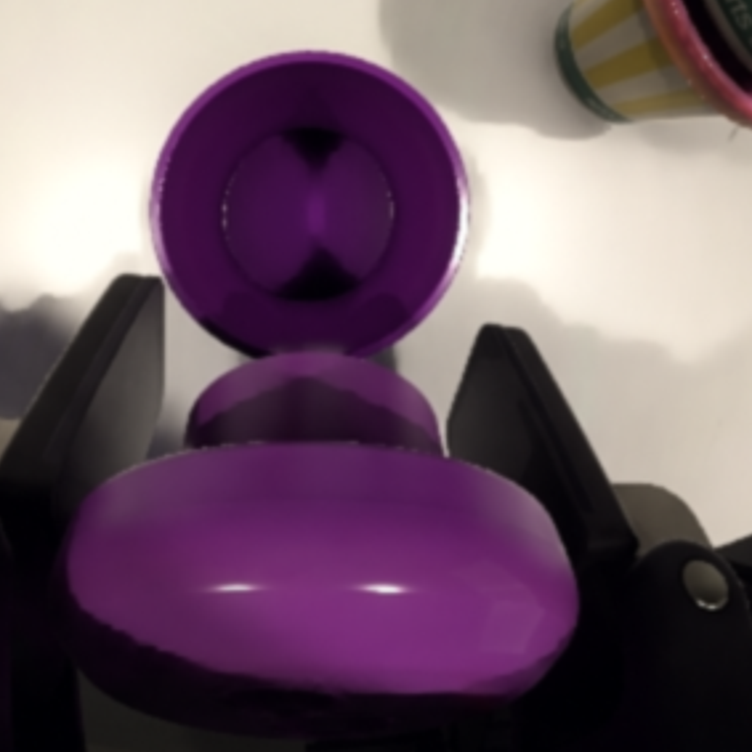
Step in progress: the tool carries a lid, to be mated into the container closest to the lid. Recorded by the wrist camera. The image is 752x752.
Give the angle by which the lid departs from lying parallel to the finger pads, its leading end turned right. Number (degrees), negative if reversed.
-1

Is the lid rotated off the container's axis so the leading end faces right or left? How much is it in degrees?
2° right

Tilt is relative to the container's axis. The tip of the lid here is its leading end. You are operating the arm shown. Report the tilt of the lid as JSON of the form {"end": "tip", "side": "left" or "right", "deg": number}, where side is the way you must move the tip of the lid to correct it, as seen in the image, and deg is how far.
{"end": "tip", "side": "left", "deg": 2}

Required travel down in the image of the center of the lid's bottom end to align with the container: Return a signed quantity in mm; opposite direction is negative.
-27.1

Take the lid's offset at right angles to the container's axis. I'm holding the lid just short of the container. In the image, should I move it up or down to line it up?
up

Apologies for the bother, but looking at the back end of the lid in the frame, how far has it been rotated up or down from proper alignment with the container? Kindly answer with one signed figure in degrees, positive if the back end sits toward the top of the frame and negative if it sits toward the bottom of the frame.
-26°

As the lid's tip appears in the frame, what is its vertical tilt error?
Tip tilted up

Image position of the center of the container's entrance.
[310, 208]

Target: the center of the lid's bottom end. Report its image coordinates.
[312, 448]

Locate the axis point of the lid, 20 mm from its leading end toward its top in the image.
[312, 613]

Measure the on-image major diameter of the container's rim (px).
300

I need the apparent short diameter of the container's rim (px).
292

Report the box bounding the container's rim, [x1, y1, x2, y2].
[161, 61, 458, 356]

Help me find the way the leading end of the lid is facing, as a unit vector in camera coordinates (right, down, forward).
[-0.05, -0.61, 0.79]

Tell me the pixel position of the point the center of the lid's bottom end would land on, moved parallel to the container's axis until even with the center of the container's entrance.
[310, 409]

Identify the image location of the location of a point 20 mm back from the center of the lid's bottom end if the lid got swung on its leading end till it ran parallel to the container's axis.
[318, 552]
